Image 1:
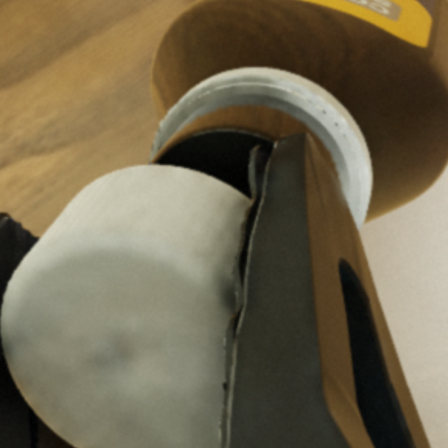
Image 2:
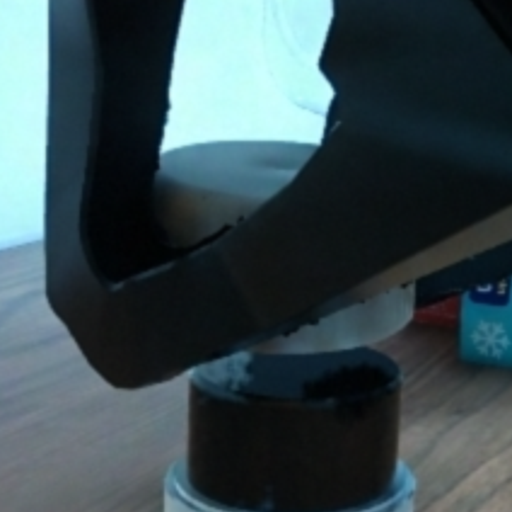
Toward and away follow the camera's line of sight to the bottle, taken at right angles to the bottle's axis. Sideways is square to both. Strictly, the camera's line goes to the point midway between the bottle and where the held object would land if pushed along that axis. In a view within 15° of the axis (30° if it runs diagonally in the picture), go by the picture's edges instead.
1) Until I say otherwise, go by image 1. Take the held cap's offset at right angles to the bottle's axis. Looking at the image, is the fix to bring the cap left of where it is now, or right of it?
The fix is to bring it right.
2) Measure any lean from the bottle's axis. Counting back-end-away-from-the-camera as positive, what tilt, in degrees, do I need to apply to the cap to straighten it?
-5.3 degrees
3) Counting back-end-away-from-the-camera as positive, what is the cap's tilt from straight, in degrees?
5.3 degrees
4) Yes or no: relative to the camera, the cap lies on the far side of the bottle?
Yes
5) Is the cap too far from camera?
Yes
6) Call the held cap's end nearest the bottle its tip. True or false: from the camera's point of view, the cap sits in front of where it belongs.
False
